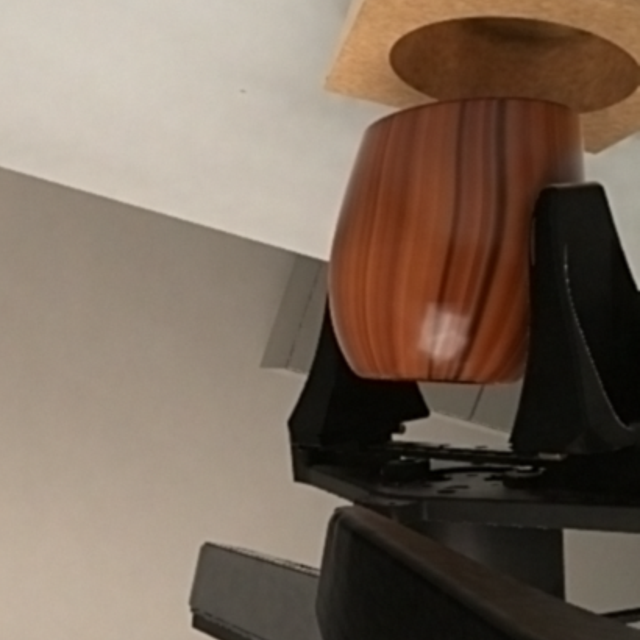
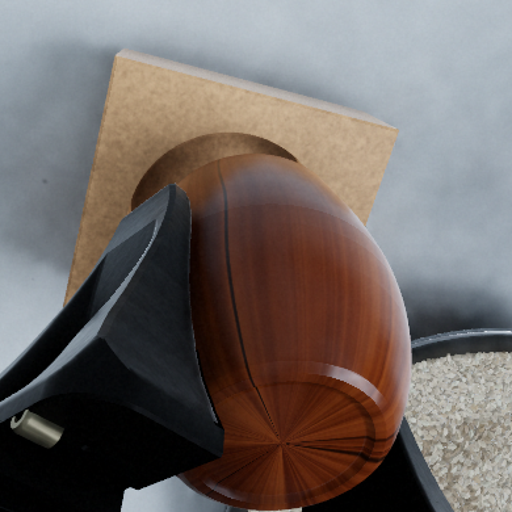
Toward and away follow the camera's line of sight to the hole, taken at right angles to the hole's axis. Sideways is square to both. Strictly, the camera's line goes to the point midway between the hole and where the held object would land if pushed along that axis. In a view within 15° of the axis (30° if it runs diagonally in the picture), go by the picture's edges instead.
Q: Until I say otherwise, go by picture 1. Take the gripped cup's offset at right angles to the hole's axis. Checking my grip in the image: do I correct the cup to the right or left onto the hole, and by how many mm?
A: Right, 6 mm

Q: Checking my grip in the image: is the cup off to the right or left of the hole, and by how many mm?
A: Left, 6 mm

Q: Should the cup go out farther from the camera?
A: Yes

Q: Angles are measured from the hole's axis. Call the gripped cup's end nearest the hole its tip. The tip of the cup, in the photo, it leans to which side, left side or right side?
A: left

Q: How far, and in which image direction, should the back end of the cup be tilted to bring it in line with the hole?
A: 13° to the left

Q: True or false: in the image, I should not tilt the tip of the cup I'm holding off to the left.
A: True
